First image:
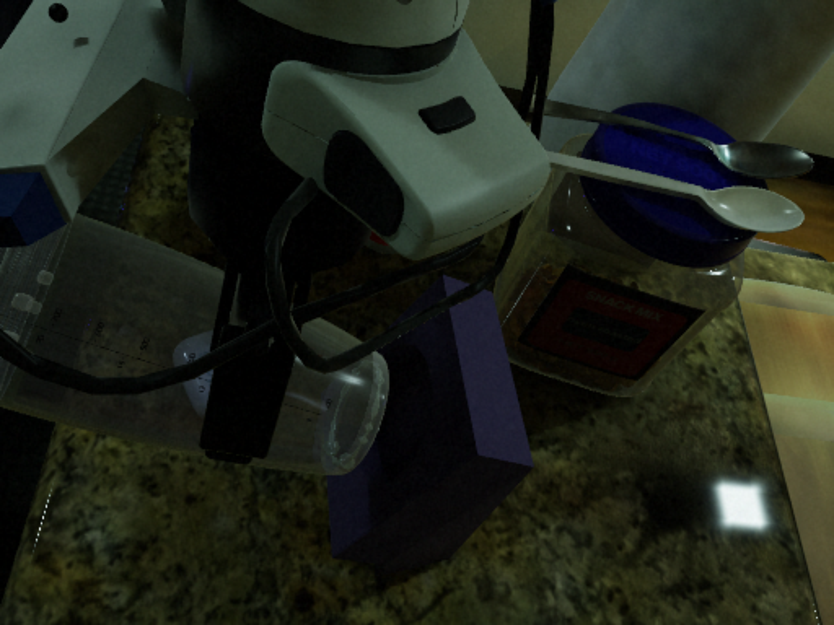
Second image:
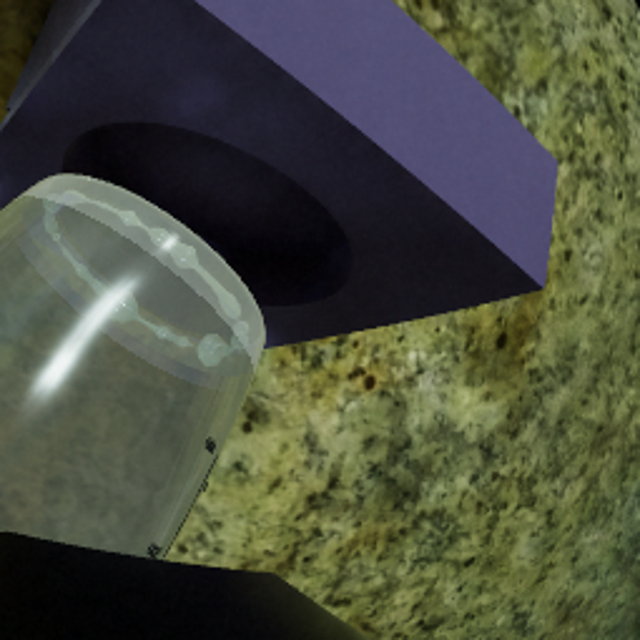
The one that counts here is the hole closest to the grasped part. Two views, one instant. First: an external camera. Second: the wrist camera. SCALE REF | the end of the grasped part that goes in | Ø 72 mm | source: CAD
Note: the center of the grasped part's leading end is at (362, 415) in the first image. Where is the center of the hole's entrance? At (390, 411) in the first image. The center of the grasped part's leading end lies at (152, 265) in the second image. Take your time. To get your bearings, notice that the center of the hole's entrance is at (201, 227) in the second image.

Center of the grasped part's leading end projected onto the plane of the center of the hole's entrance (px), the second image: (167, 233)
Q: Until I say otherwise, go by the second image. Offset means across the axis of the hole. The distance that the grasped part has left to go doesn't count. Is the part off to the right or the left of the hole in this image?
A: The left
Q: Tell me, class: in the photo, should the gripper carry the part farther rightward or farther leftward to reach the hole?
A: It should carry it farther rightward.
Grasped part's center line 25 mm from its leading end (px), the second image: (90, 344)
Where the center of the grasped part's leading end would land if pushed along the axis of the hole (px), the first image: (377, 418)
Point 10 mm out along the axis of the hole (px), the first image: (374, 408)
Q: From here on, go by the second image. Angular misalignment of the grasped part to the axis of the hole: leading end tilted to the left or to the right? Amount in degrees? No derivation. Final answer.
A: Right, 11 degrees
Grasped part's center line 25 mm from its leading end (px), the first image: (319, 400)
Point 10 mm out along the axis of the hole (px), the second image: (185, 262)
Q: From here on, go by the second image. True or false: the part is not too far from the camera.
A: False
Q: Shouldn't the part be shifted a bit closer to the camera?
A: Yes
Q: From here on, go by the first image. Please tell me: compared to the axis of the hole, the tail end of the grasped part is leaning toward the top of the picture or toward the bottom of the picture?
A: Up
